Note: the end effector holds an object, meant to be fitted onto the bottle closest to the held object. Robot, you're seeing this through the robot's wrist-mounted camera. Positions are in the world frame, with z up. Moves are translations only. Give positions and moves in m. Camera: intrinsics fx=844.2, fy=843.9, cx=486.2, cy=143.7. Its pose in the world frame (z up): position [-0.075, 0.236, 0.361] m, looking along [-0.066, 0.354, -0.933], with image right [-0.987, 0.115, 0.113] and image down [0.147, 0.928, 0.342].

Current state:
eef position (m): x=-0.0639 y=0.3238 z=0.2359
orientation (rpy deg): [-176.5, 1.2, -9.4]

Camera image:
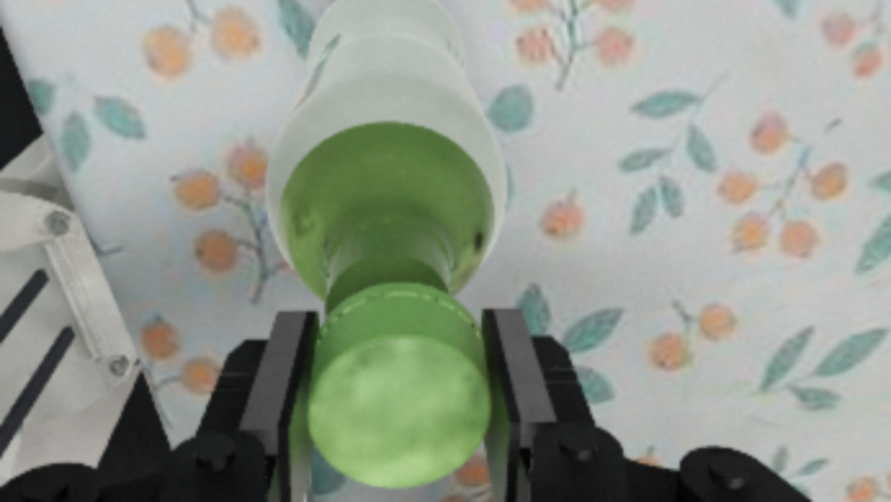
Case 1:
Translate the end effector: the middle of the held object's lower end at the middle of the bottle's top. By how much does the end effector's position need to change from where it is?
x=0.0021 y=0.0018 z=-0.0194
